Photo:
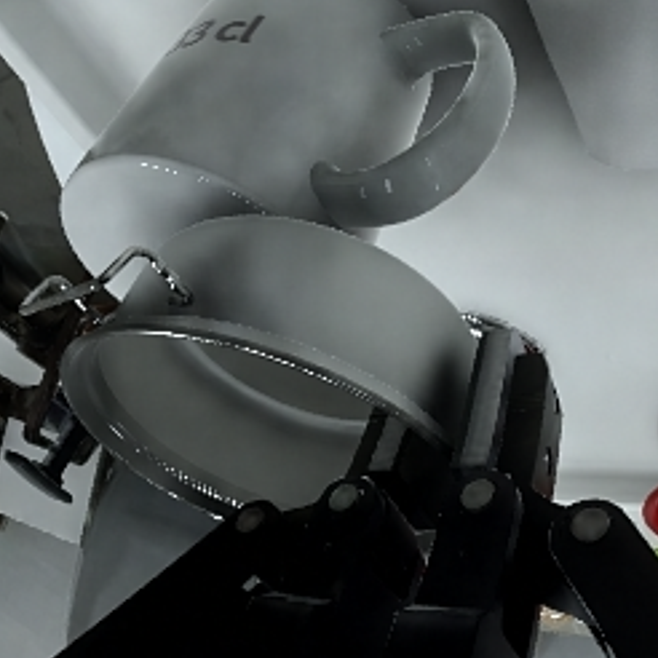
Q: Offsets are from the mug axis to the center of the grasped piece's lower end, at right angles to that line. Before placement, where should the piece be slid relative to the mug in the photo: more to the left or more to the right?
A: It should be slid more to the left.
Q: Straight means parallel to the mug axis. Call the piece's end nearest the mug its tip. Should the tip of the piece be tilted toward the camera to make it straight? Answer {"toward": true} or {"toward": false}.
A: {"toward": true}
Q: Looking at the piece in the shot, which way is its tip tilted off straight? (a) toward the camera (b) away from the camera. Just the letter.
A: b
